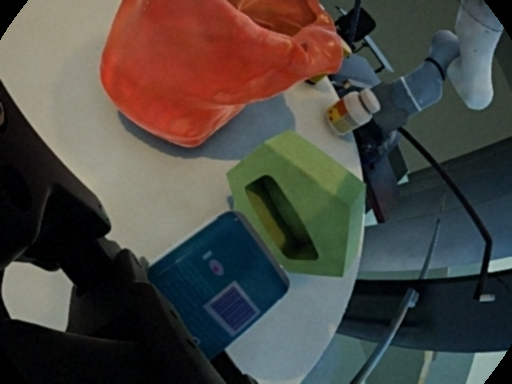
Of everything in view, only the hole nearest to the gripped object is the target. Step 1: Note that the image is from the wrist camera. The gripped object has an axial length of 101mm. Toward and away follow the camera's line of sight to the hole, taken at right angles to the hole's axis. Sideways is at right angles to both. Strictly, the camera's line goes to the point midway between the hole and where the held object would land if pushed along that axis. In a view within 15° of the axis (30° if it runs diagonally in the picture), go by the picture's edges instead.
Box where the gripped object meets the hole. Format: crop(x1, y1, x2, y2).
crop(180, 130, 390, 340)
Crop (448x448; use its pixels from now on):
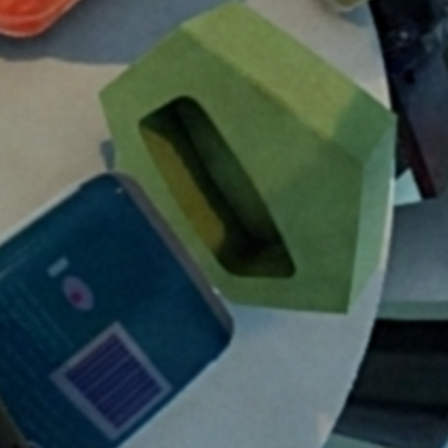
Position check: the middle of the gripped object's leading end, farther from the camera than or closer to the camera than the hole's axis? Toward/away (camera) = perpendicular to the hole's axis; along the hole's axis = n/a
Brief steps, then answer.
Leading end at (165,251), hole at (212,198)
Gap along the axis ≈ 25.4 mm
Pushed straight in, it lands at (223,200)
Its miss has a component of 6.1 px closer to the camera
Scale that way ≈ 1.79 px/mm
Offset = 6.1 / 1.79 = 3.4 mm
=> closer
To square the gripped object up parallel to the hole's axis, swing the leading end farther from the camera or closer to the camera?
farther
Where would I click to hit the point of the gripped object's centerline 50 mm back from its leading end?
(21,368)
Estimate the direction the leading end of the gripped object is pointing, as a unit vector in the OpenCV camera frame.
[0.72, -0.52, 0.46]
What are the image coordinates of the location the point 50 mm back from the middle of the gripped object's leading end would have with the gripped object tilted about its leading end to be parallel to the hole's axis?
(21,369)
